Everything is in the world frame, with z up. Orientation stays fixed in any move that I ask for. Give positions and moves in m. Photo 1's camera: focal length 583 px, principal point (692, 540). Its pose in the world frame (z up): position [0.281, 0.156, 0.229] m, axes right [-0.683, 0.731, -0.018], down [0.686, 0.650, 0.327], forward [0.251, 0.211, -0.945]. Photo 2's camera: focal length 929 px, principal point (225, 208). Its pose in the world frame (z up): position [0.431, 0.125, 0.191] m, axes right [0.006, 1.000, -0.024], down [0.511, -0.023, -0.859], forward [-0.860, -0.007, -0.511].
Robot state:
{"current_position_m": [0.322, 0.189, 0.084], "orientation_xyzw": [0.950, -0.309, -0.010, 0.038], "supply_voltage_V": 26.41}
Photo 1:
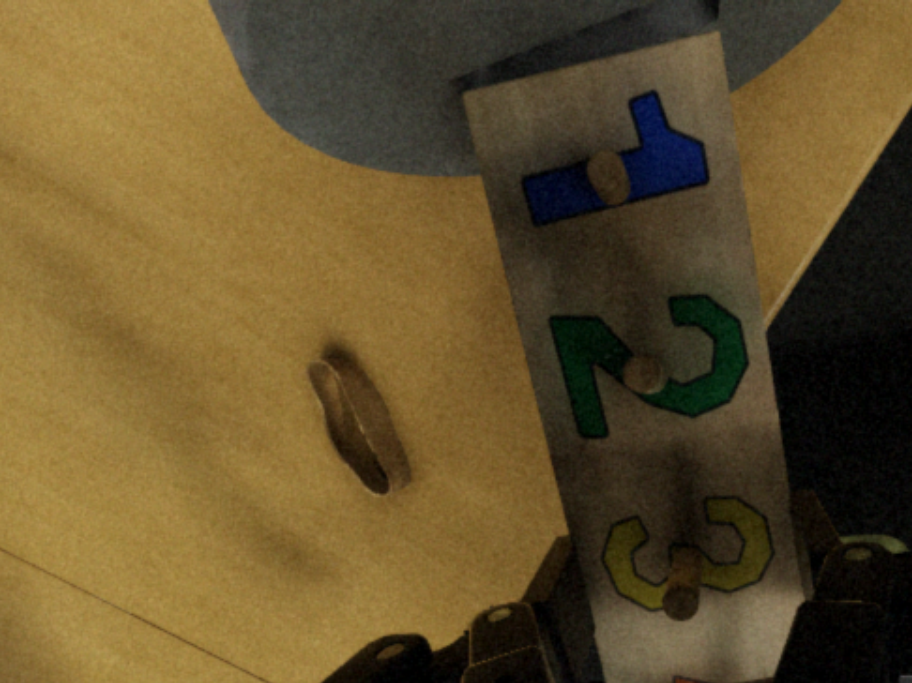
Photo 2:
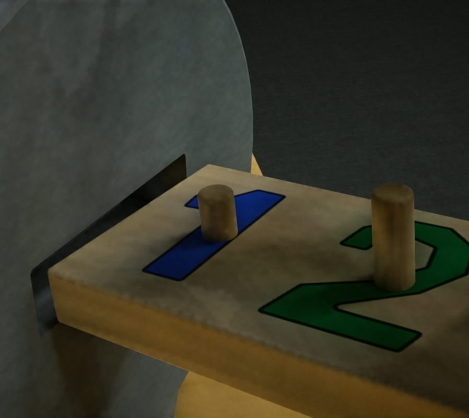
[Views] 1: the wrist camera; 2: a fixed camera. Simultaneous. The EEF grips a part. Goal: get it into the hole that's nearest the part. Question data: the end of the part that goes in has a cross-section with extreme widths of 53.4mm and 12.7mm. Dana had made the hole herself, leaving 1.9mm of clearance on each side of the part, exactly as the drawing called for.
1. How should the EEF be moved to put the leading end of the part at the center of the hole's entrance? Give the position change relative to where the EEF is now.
[-0.003, -0.005, -0.002]

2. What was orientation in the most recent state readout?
[0.950, -0.309, -0.010, 0.038]
